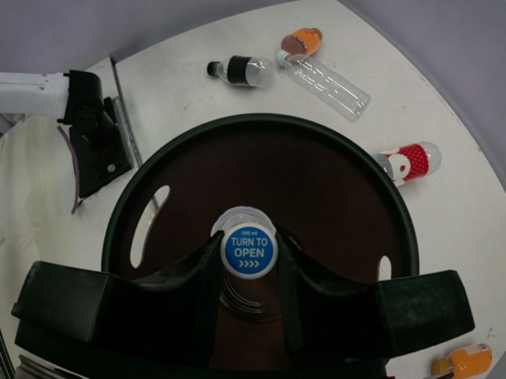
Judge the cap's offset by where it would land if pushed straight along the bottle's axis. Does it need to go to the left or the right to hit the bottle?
left

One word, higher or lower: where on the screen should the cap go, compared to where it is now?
higher

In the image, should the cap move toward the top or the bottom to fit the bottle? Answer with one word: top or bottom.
top
